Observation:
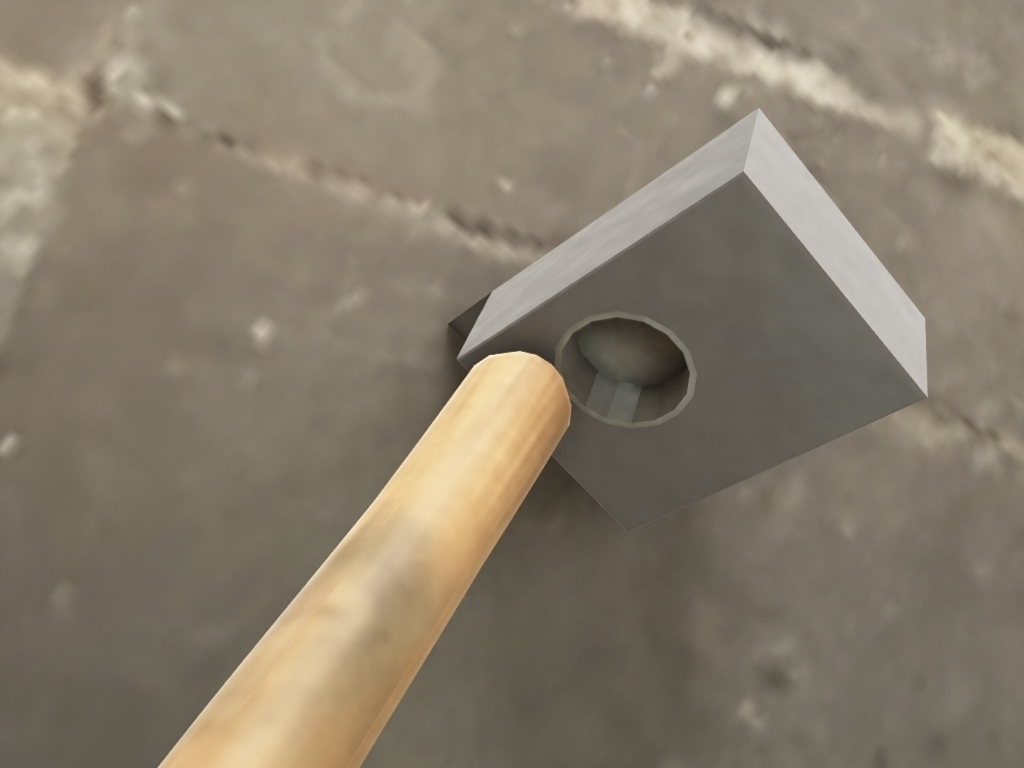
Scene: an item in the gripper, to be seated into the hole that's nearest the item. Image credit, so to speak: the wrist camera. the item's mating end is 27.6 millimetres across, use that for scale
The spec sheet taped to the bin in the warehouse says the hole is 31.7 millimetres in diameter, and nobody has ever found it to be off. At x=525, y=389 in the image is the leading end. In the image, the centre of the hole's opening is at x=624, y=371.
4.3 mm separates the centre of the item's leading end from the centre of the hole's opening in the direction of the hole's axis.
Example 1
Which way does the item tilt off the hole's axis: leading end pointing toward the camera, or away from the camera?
Away

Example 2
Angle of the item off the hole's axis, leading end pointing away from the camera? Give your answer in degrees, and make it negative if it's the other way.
5.9

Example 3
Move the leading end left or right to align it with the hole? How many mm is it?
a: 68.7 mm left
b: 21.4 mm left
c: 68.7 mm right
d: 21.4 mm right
d

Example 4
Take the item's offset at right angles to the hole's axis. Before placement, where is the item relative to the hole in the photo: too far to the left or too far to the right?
It's too far to the left.

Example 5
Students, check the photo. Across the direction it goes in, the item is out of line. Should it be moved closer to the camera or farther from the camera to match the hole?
Closer

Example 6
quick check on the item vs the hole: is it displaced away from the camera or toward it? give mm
away from the camera, 13.1 mm

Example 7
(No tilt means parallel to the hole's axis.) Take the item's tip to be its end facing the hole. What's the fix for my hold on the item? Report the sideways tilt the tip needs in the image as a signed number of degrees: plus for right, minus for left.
-4.1°

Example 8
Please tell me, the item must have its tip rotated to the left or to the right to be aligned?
To the left.
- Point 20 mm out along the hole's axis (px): x=607, y=422
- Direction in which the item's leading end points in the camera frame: [0.31, -0.49, 0.81]
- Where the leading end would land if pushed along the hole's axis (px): x=529, y=379
